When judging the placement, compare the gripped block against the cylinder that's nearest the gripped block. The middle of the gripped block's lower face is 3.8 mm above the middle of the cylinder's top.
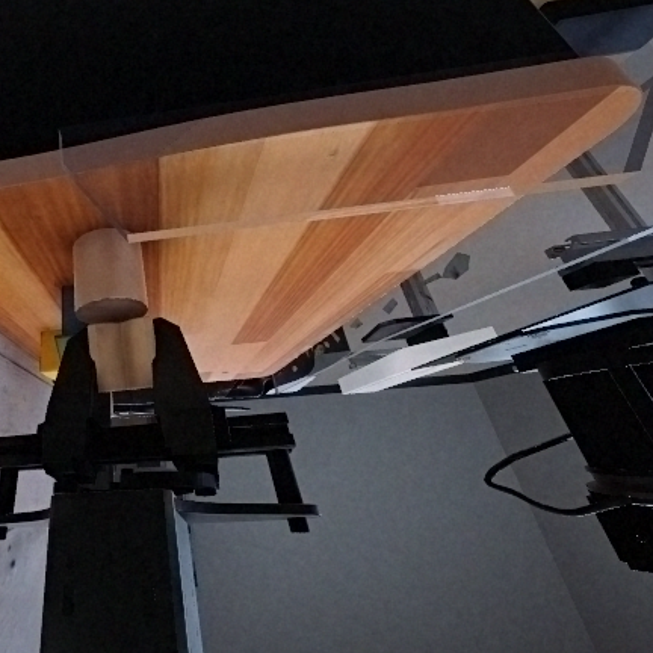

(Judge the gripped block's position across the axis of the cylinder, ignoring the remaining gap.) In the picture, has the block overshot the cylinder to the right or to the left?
It has overshot to the right.
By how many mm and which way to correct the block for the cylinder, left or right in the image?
4 mm left
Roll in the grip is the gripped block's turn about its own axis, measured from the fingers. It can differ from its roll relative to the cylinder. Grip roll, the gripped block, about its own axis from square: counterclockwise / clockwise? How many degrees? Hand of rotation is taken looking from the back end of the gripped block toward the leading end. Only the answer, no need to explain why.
Clockwise, 1°
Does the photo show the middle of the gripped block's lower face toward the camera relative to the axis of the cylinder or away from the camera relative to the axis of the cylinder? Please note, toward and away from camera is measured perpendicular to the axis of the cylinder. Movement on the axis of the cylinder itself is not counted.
Away
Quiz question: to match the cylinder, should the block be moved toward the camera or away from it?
Toward it
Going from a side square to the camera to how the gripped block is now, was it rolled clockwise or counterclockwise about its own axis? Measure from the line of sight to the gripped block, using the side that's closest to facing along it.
Counterclockwise
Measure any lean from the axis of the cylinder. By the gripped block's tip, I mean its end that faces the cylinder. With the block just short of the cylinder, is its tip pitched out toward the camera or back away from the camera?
Out toward the camera
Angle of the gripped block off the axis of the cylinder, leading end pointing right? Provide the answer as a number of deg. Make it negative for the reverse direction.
-2
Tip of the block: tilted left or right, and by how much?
Left by 2°
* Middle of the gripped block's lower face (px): (123, 325)
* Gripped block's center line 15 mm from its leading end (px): (127, 362)
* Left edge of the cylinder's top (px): (75, 316)
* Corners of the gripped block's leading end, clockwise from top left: (85, 324), (151, 315), (156, 325), (100, 333)
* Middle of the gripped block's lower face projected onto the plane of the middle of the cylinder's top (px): (122, 316)
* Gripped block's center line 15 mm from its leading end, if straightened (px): (126, 362)
